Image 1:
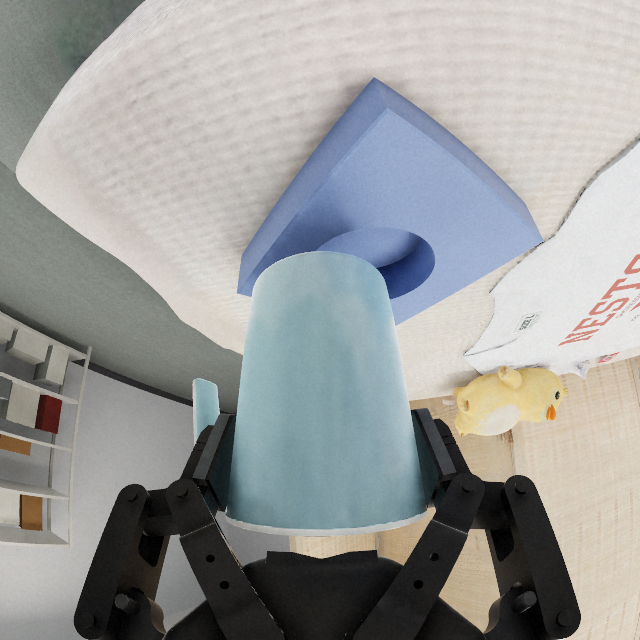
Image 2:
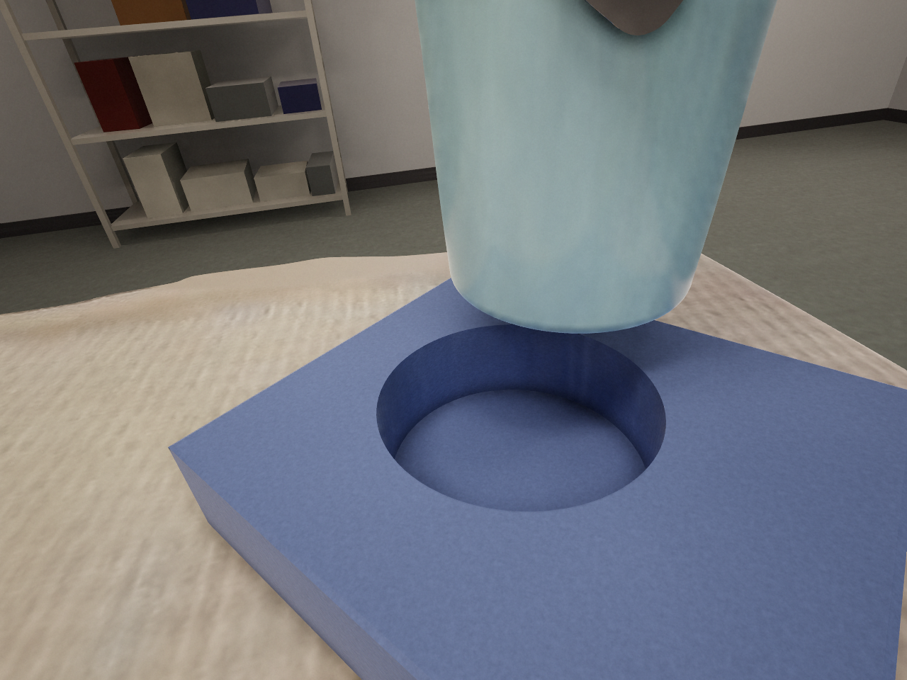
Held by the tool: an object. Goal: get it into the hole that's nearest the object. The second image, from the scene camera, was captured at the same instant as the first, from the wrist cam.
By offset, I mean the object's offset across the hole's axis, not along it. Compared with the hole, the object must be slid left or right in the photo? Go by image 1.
Right

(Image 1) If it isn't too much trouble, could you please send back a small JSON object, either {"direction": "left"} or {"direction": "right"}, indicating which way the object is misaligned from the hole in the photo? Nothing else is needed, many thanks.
{"direction": "left"}

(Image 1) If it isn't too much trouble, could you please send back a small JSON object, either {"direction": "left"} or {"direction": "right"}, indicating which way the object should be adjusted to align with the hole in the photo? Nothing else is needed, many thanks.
{"direction": "right"}

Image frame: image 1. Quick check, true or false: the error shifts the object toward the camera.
True
